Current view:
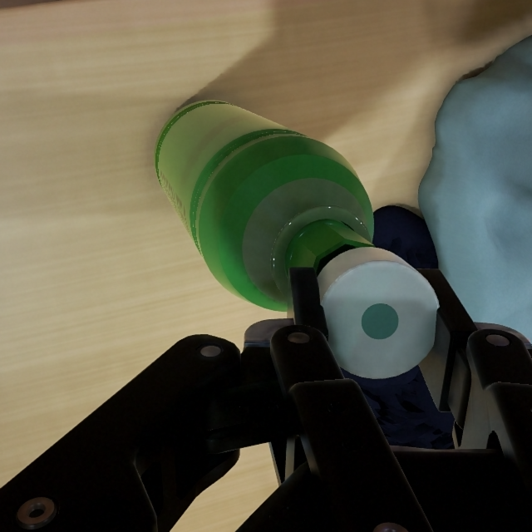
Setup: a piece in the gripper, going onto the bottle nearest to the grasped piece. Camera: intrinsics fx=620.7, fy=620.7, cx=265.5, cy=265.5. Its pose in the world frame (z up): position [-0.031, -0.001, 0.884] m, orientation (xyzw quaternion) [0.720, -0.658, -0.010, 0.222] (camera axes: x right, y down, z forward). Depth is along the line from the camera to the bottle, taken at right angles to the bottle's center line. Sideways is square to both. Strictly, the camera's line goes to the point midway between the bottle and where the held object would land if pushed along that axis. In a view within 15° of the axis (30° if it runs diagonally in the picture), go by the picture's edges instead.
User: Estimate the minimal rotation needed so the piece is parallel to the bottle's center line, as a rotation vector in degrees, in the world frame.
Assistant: [16, -7, 0]
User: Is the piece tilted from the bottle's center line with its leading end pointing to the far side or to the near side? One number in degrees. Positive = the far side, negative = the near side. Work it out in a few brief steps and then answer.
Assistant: If it were straight, the piece would be seen about 34° from end-on
It's seen about 17° from end-on
Its back end leans 34 - 17 = 17° to the near side, so its leading end points to the far side
=> 17
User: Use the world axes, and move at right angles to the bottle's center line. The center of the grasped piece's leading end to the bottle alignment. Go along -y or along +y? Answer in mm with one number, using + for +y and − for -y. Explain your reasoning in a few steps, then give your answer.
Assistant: Move toward the bottom of the picture ≈ -0.9 mm, along [-0.81, 0.59, 0.00]
Move to the far side ≈ -2.8 mm, along [-0.59, -0.81, 0.00]
y: -0.9 × 0.59 + -2.8 × -0.81 = 1.7 mm
=> 1.7
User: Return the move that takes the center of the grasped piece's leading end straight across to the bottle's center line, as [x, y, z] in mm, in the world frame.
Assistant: [2.3, 1.7, 0.0]
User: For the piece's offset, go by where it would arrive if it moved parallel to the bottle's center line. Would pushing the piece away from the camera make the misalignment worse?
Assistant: Yes
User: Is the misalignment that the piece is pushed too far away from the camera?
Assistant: Yes
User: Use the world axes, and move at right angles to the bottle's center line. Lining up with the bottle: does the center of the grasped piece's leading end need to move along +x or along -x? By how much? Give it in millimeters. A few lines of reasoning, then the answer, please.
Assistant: Move toward the bottom of the picture ≈ -0.9 mm, along [-0.81, 0.59, 0.00]
Move to the far side ≈ -2.8 mm, along [-0.59, -0.81, 0.00]
x: -0.9 × -0.81 + -2.8 × -0.59 = 2.4 mm
=> +x, 2.4 mm
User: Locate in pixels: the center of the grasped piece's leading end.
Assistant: (365, 300)
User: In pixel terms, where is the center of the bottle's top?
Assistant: (346, 279)
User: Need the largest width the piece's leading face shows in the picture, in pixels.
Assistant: 110 px
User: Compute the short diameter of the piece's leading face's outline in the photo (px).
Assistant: 104 px
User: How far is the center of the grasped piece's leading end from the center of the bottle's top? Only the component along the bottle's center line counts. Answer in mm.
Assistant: 9.8 mm
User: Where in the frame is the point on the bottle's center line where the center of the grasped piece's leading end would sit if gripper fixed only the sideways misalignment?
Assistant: (361, 292)
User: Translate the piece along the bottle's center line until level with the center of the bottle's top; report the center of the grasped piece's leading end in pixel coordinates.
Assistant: (350, 287)
